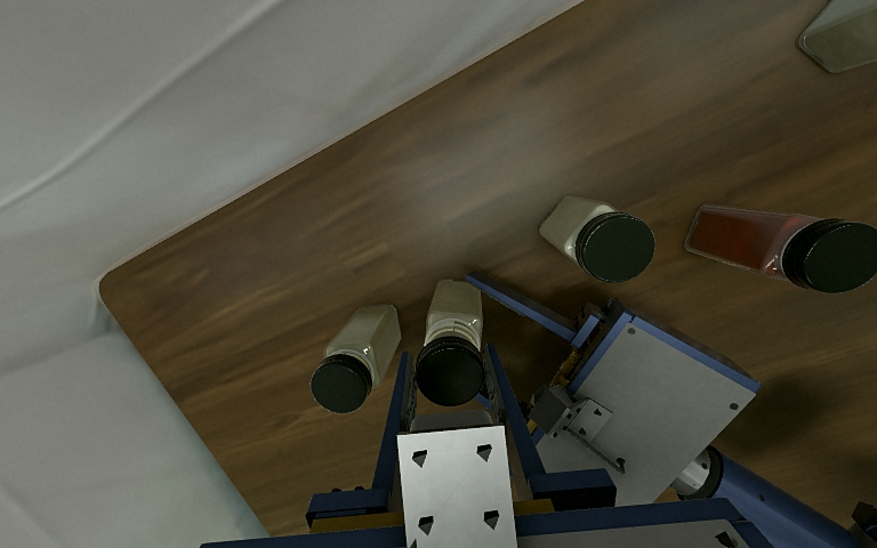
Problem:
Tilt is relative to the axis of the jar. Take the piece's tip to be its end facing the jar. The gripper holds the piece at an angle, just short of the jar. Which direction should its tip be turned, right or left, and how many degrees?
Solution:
Right, 6.9 degrees
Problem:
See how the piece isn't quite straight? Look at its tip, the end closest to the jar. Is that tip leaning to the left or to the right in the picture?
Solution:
Left
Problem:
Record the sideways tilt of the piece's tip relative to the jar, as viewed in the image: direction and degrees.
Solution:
Left, 6.9°
